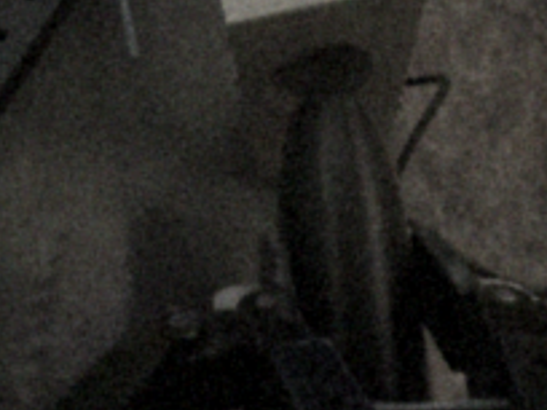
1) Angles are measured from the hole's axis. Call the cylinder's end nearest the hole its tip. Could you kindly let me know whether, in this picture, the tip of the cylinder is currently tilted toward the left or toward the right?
The tip is tilted toward the right.
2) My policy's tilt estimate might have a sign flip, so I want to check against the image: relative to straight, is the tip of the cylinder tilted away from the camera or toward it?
The tip is tilted toward the camera.
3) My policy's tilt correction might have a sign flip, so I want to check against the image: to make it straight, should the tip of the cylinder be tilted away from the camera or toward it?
The tip should be tilted away from the camera.
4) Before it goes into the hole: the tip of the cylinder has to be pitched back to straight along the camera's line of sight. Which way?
Away from the lens
